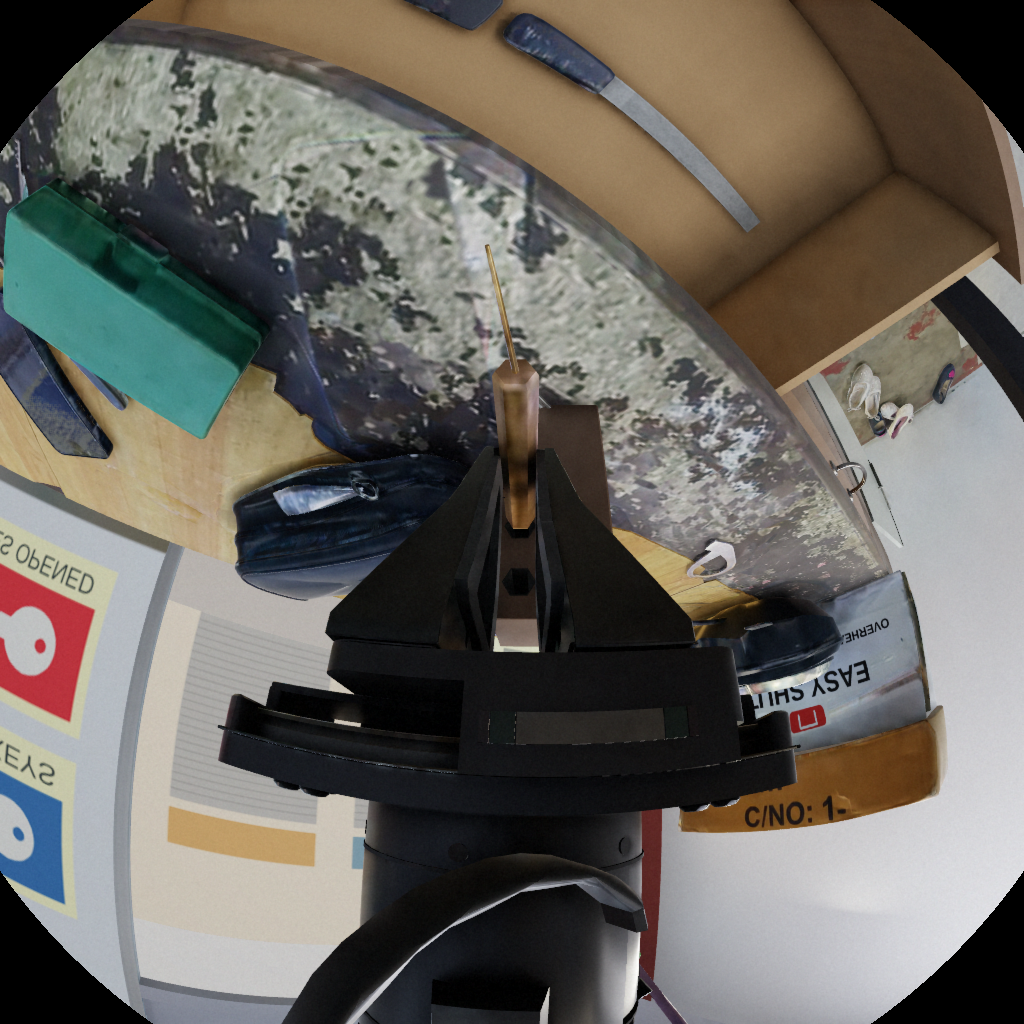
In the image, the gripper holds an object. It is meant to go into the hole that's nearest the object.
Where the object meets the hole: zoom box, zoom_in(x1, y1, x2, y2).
zoom_in(450, 440, 580, 570)
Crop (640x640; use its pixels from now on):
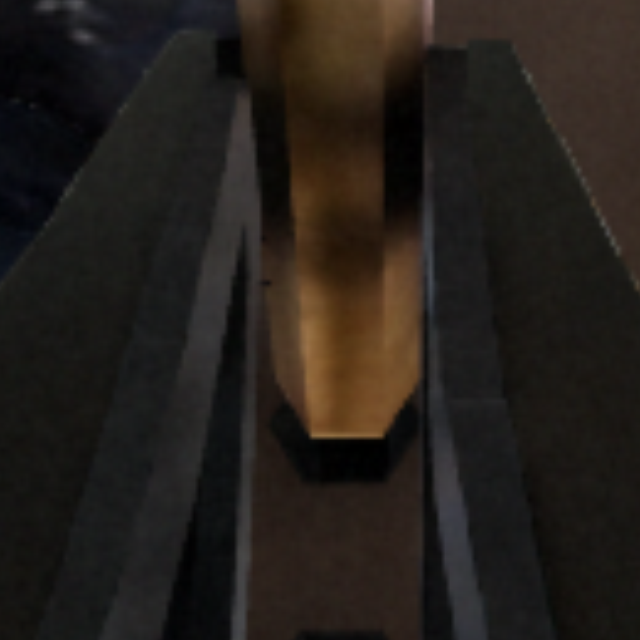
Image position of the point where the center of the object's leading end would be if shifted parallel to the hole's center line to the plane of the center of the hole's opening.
(352, 449)
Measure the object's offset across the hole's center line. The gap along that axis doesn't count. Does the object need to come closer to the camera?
No.
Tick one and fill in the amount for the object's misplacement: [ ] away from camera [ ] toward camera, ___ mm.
Toward camera, 2 mm
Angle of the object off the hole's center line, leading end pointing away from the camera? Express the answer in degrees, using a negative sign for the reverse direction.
4.6
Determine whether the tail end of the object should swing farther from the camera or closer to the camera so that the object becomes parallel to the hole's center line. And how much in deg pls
farther, 4.6°
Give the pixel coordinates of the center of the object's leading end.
(347, 388)
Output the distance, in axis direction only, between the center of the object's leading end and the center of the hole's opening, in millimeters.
10 mm
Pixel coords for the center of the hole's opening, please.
(346, 424)
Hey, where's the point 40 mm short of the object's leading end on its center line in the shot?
(333, 104)
